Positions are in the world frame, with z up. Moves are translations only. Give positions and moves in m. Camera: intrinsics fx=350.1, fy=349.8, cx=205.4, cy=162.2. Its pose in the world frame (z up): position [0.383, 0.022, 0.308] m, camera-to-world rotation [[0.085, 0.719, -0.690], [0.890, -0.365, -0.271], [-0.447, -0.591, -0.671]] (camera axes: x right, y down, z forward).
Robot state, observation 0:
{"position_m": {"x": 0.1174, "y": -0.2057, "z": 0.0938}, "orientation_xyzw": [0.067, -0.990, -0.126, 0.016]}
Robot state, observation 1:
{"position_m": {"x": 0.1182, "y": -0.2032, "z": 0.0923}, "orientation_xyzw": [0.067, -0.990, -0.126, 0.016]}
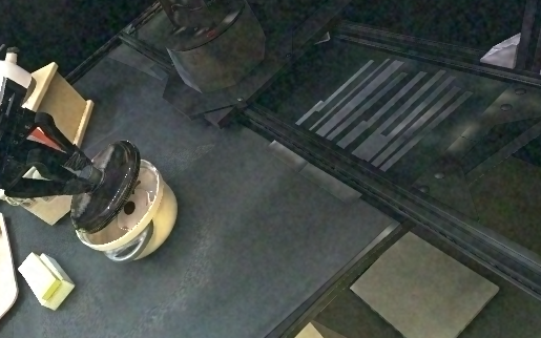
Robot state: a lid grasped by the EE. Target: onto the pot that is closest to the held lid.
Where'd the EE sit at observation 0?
{"x": 0.1174, "y": -0.2057, "z": 0.0938}
